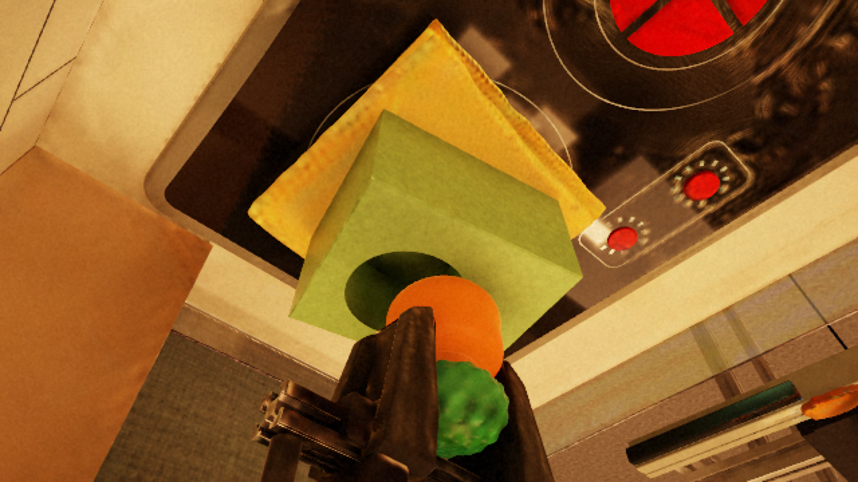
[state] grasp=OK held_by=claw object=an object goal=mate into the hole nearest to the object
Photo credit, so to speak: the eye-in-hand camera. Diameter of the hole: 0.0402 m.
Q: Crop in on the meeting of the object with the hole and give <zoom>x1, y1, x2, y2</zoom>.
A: <zoom>230, 152, 560, 482</zoom>
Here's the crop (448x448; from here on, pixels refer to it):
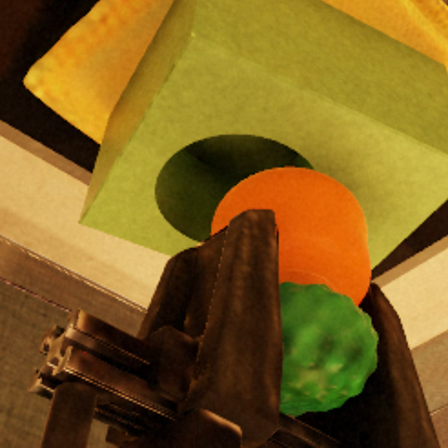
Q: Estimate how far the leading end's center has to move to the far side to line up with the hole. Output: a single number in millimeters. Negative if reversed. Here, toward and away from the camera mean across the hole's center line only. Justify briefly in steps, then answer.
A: Leading end at (288, 214), hole at (238, 197)
Gap along the axis ≈ 1.0 mm
Pushed straight in, it lands at (288, 211)
Its miss has a component of 13.3 px to the far side
Scale that way ≈ 2.85 px/mm
Offset = 13.3 / 2.85 = 4.7 mm
Final answer: -4.7
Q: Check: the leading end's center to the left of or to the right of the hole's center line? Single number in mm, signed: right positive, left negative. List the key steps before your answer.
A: Leading end at (288, 214), hole at (238, 197)
Gap along the axis ≈ 1.0 mm
Pushed straight in, it lands at (288, 211)
Its miss has a component of 49.9 px right
Scale that way ≈ 4.11 px/mm
Offset = 49.9 / 4.11 = 12.1 mm
Final answer: 12.1
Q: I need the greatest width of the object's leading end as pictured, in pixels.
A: 138 px
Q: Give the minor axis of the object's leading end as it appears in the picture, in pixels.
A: 95 px
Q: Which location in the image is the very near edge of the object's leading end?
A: (291, 163)
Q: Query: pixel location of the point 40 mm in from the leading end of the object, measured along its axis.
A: (292, 361)
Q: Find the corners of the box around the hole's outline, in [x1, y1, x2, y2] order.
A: [155, 134, 322, 251]
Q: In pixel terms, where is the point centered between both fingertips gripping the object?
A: (285, 261)
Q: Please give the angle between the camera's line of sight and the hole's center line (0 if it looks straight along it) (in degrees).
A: 46°
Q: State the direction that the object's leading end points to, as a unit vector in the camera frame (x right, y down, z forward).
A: [0.00, -0.63, 0.78]
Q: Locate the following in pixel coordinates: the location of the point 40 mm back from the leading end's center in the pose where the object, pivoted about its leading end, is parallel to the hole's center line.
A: (291, 362)
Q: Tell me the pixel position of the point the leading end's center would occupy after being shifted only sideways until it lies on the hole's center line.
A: (238, 200)
